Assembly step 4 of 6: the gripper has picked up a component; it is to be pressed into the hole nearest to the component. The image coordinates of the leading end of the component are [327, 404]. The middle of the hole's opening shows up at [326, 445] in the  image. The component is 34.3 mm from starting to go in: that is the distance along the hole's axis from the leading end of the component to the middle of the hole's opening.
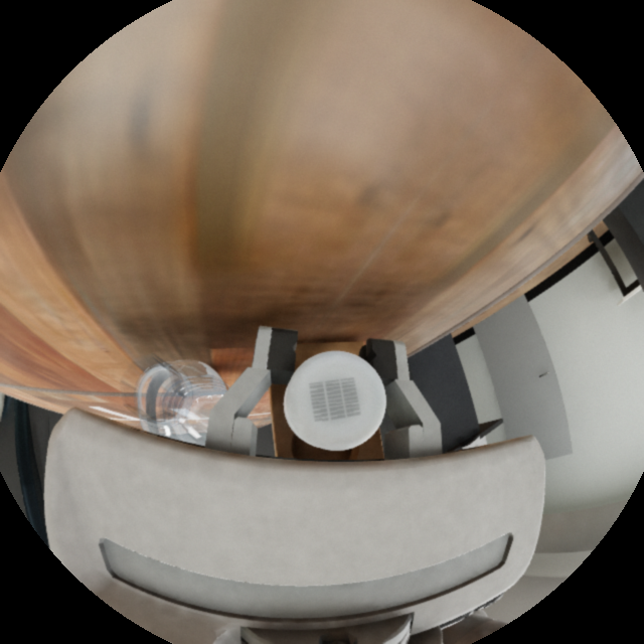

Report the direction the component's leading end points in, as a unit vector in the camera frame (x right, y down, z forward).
[-0.17, 0.41, 0.90]
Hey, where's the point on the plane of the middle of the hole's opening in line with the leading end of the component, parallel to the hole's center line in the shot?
[311, 412]
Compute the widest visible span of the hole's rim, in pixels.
68
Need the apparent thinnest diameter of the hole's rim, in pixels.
67
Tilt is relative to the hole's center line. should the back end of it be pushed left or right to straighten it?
right
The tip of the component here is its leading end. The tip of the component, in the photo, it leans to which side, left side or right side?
right
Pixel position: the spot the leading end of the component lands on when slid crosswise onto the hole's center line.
[348, 448]
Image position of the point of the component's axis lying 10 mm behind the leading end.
[333, 401]
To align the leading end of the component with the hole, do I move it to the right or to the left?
Right
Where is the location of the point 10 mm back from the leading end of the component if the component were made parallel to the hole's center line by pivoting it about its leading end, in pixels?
[335, 400]
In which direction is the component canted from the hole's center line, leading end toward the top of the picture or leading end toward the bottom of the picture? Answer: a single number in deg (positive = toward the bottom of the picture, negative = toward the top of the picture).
-3
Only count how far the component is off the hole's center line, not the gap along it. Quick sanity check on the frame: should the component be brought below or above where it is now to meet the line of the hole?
Below
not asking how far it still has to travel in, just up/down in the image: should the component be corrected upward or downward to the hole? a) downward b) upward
a
